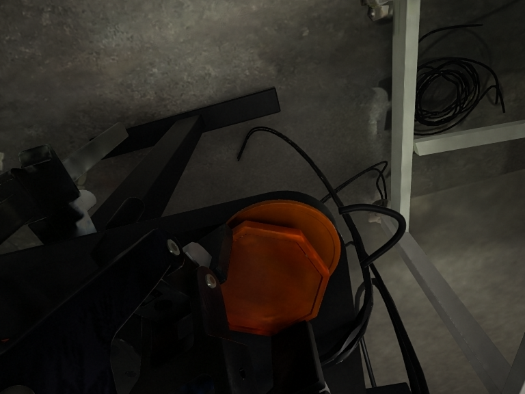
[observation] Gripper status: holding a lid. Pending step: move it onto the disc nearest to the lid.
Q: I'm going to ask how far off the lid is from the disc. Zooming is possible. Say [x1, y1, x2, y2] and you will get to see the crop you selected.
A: [110, 104, 400, 394]
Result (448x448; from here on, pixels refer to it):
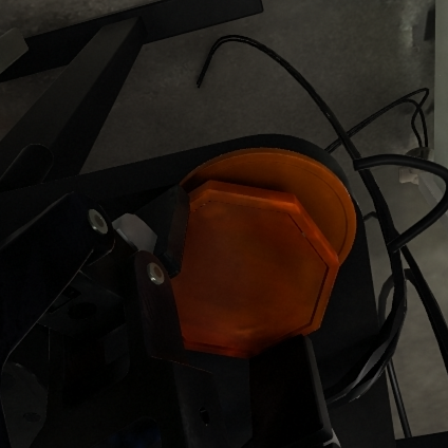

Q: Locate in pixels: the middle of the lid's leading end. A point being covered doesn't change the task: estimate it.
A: [234, 269]

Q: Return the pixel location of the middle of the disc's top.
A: [259, 235]

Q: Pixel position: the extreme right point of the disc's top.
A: [356, 229]

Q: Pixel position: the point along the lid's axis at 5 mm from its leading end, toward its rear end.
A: [233, 279]

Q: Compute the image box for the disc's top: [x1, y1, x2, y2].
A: [161, 154, 355, 302]

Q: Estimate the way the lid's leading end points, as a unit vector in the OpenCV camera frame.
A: [0.03, -0.39, 0.92]

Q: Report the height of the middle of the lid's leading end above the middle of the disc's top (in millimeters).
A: 8.4 mm

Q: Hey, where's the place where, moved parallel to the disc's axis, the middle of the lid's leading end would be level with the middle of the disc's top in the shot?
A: [233, 251]

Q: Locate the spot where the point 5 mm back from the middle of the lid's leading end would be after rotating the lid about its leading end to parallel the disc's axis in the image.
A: [234, 280]

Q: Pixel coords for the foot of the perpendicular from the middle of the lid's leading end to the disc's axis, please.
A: [260, 253]

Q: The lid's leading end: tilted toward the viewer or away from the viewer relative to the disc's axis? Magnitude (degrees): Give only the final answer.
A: away, 7 degrees

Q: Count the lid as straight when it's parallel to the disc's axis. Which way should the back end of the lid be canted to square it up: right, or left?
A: It should be canted right.

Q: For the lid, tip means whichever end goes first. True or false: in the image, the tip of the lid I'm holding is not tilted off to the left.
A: True

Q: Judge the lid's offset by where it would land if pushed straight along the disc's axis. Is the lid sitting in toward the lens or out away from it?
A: out
